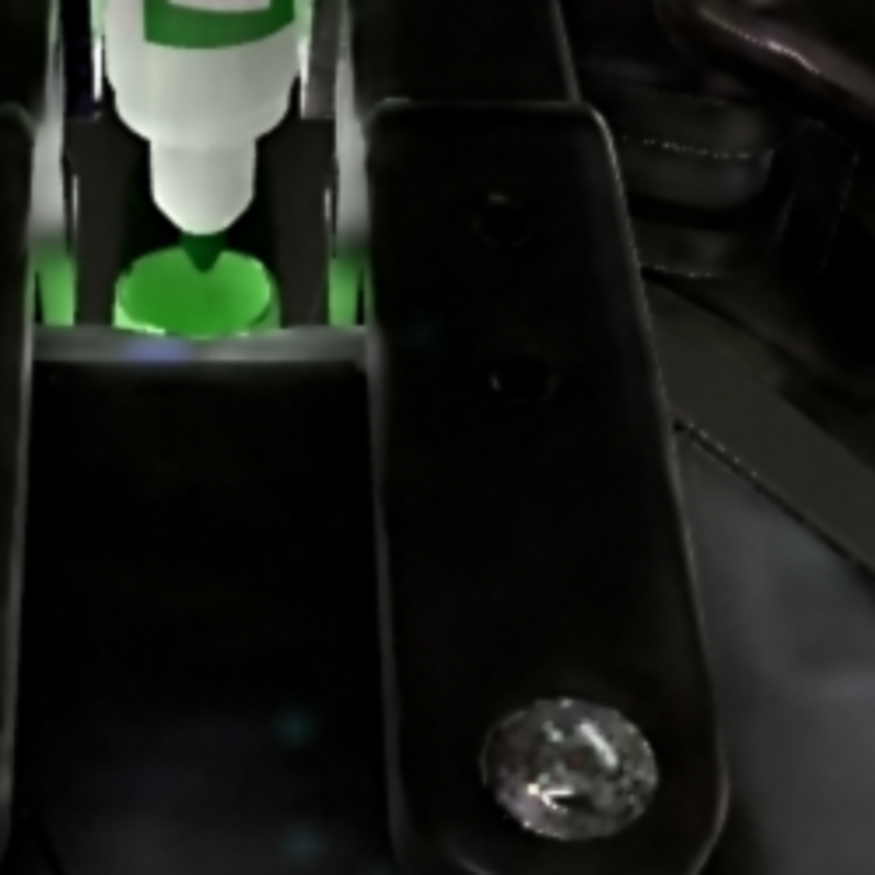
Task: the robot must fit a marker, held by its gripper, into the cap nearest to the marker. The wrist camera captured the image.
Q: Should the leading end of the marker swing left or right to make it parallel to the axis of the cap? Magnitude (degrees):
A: 0 deg
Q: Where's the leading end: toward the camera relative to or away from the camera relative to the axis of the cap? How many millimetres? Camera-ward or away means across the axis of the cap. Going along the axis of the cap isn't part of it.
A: 2.6 mm away
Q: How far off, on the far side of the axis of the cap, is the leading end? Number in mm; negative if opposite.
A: 2.6
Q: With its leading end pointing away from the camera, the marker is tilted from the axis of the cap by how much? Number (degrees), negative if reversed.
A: 2
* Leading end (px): [203, 267]
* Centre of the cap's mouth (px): [196, 290]
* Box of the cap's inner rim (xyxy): [123, 248, 269, 335]
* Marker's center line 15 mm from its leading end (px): [202, 139]
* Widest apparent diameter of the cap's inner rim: 147 px
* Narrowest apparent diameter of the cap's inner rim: 87 px
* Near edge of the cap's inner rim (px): [196, 336]
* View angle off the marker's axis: 52 deg
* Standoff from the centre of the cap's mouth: 0.8 mm
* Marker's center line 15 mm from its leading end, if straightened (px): [203, 136]
